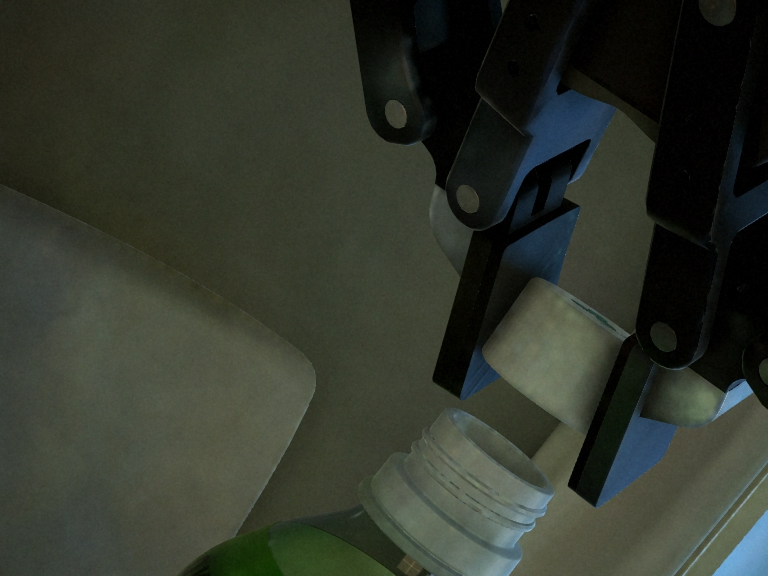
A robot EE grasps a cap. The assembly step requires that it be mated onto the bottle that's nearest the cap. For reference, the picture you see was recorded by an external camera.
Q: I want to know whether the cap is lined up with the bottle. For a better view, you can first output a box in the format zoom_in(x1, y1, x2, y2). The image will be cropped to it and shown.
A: zoom_in(340, 300, 610, 570)
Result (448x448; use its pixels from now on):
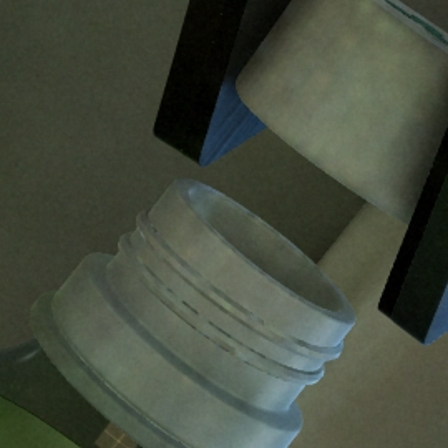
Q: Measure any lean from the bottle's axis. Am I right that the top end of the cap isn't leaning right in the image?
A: Yes
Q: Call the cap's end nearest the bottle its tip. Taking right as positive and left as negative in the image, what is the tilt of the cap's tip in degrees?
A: 3°
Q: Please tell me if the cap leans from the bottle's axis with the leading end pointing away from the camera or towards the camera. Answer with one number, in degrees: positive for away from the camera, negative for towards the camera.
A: -1
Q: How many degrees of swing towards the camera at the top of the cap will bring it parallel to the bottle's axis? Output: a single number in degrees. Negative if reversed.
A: 1
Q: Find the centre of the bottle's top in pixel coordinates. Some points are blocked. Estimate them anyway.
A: [266, 248]
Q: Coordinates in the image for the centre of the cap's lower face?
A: [344, 165]
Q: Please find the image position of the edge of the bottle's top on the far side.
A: [279, 231]
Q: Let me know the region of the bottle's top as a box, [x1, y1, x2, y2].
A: [175, 175, 358, 322]
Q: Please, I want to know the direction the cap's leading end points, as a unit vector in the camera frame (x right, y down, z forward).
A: [-0.56, 0.82, 0.13]
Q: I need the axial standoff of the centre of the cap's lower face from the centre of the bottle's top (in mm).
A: 12 mm
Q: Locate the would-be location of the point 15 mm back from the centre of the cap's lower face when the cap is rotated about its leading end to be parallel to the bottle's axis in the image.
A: [429, 57]
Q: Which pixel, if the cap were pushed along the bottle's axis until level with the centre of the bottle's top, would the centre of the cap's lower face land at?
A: [276, 251]
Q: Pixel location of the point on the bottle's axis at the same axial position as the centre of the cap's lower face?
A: [334, 161]
